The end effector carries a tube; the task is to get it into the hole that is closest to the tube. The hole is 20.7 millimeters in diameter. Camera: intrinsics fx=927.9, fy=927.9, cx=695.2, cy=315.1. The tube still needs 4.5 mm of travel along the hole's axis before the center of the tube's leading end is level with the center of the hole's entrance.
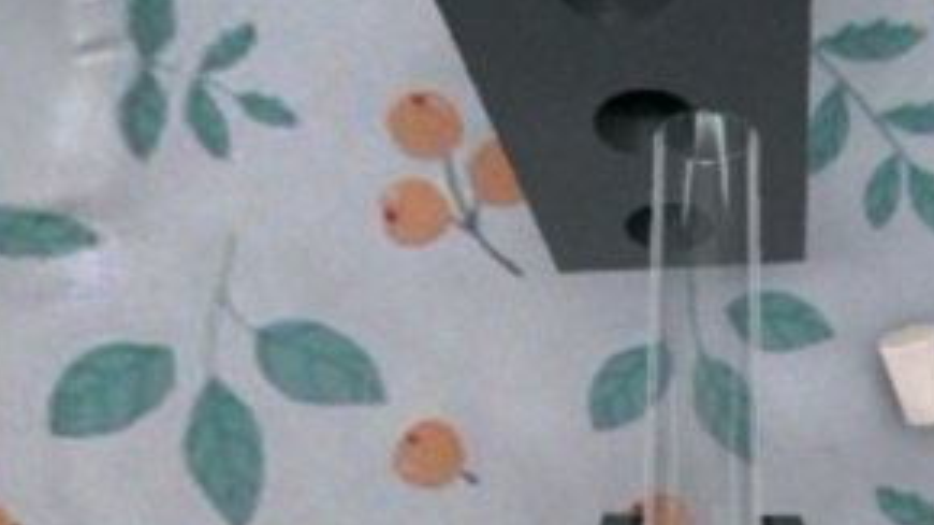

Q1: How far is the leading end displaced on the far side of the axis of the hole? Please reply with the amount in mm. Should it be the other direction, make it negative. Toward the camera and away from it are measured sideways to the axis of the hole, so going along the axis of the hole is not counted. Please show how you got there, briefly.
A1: Leading end at [706, 137], hole at [647, 124]
Gap along the axis ≈ 4.5 mm
Pushed straight in, it lands at [706, 119]
Its miss has a component of 6.9 px closer to the camera
Scale that way ≈ 3.32 px/mm
Offset = 6.9 / 3.32 = 2.1 mm
Answer: -2.1
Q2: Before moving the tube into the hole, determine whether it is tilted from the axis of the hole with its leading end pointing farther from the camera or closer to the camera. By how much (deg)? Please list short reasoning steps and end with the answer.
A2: Leading end at [706, 137]
50 mm back along its center line: [703, 392]
If it were straight, that would be at [707, 377]
The difference has a component of 19.0 px farther from the camera
At about 2.31 px/mm, that's 19.0 / 2.31 = 8.2 mm
Its back end leans asin(8.2 / 50) = 9° that way, so its leading end points closer to the camera
Answer: closer, 9°
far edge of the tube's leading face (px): [704, 161]
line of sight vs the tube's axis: 61°
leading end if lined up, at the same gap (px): [646, 143]
